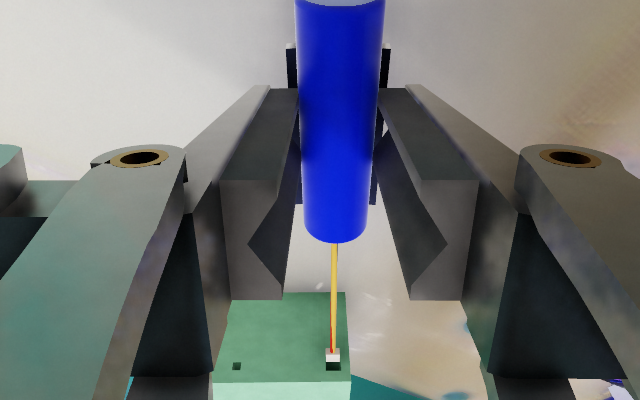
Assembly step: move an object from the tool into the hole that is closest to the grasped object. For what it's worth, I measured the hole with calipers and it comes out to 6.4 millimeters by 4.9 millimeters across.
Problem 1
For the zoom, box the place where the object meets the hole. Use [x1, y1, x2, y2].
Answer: [270, 300, 370, 400]
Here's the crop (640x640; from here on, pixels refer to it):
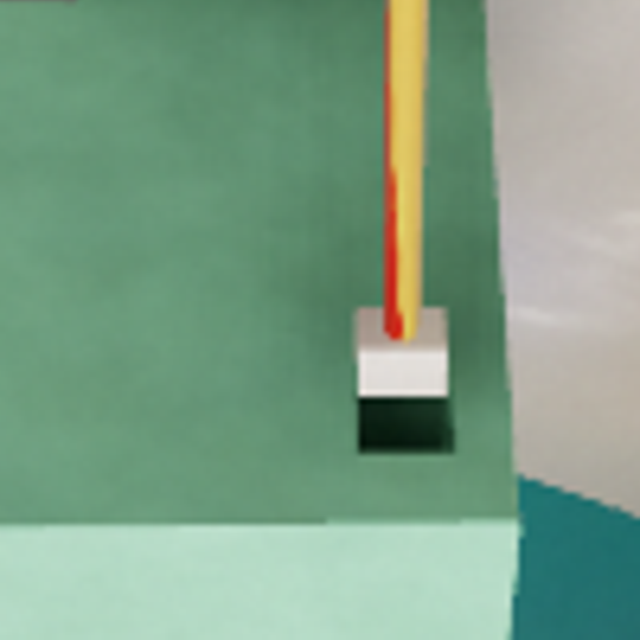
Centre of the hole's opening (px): (405, 417)
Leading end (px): (400, 373)
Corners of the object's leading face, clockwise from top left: (357, 349), (442, 348), (444, 398), (358, 399)
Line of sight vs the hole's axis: 28°
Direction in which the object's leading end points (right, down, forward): [0.01, 0.75, 0.66]
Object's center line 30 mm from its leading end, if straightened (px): (412, 113)
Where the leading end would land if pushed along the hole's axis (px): (400, 385)

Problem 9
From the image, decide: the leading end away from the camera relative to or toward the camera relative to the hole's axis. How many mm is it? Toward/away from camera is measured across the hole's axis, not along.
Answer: Away, 2.2 mm
